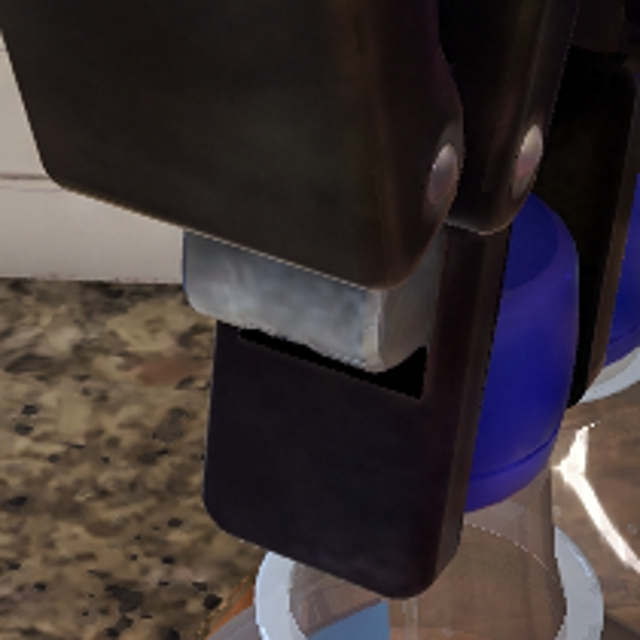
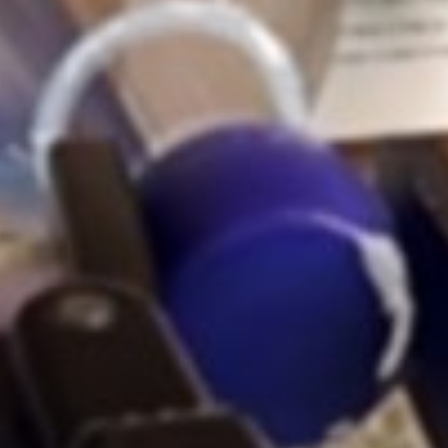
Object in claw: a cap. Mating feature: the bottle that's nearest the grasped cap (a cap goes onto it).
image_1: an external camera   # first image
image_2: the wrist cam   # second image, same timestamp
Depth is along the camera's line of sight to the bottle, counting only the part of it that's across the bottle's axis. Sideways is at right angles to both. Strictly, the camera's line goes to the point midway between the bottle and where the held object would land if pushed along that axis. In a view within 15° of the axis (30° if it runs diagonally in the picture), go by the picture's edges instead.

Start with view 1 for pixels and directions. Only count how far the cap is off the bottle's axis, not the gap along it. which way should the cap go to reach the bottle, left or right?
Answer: right

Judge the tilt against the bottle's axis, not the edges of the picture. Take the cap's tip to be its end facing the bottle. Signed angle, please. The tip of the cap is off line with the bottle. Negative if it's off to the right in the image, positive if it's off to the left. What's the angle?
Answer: 7°

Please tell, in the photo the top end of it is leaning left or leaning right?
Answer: right

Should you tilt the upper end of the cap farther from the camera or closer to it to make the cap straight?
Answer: closer
